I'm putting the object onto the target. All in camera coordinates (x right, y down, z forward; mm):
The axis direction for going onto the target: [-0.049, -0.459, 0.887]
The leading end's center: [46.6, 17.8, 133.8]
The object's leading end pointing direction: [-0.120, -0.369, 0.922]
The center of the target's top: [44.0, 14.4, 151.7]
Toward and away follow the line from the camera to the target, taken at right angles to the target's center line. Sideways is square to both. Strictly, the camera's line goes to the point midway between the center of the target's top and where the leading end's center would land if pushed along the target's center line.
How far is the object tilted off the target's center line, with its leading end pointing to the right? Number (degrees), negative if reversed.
-6.4
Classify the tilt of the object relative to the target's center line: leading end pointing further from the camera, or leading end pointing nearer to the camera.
Further
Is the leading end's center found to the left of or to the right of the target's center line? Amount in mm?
Right, 4 mm
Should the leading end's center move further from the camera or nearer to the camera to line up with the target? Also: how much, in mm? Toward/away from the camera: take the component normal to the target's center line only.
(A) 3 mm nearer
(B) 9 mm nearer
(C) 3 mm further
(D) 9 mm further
C
